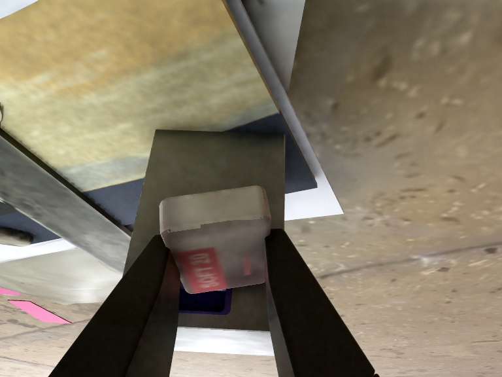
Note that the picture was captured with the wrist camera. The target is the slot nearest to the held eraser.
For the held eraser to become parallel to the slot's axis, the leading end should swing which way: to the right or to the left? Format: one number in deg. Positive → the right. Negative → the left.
0

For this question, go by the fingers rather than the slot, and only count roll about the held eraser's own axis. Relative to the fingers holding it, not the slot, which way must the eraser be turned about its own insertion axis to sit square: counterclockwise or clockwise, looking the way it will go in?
Clockwise

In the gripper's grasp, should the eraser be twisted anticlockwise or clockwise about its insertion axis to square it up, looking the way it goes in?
Clockwise

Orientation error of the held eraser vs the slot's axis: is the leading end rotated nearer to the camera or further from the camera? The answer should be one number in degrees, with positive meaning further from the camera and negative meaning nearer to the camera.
-3

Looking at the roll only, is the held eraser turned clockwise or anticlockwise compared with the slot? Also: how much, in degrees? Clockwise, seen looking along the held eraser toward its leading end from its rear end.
Anticlockwise, 12°

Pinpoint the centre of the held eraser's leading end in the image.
[226, 274]

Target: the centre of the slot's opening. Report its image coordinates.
[184, 293]

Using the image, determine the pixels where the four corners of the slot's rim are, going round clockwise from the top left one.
[146, 274], [226, 278], [223, 312], [140, 308]

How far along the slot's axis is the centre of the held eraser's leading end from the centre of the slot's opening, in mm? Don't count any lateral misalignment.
7 mm

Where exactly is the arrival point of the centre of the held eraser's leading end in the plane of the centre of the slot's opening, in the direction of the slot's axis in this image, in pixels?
[227, 284]
